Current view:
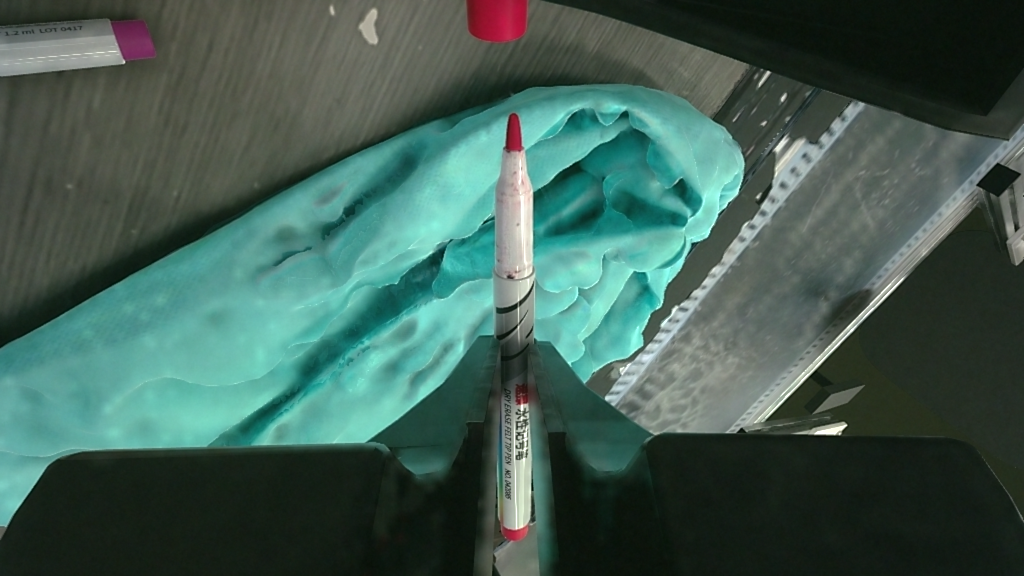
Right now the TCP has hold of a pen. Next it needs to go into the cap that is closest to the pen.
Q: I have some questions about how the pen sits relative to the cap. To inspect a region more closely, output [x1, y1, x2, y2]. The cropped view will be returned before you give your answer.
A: [400, 0, 720, 320]
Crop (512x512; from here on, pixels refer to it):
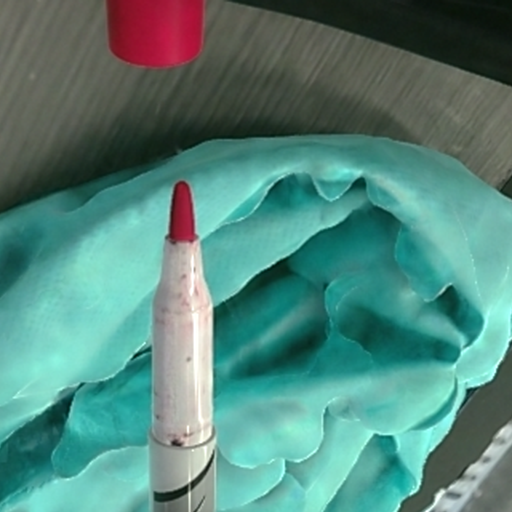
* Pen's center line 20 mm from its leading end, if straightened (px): (179, 309)
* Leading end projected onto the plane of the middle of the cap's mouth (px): (184, 64)
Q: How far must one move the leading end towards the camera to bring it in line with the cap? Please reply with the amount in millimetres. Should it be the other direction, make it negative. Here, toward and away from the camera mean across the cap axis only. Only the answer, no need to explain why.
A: -4.3
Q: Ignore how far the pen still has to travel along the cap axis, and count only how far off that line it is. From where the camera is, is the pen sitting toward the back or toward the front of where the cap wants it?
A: front
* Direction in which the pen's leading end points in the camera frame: [0.00, -0.84, -0.54]
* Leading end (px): (181, 180)
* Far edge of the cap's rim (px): (155, 30)
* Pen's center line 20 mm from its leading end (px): (182, 329)
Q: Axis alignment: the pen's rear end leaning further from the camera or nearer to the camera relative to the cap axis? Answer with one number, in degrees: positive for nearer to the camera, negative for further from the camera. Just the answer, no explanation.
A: +15
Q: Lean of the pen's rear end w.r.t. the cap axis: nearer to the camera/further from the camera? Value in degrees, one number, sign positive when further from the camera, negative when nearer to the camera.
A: -15
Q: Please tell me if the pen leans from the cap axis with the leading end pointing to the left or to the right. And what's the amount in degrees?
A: Left, 1°
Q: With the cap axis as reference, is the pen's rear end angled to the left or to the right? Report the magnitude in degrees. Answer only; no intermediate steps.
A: Right, 1°
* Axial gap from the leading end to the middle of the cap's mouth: 14.5 mm
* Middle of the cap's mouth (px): (155, 47)
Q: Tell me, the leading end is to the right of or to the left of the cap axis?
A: Right
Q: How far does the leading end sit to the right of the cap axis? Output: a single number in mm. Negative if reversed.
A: +3.3
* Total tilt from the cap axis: 15°
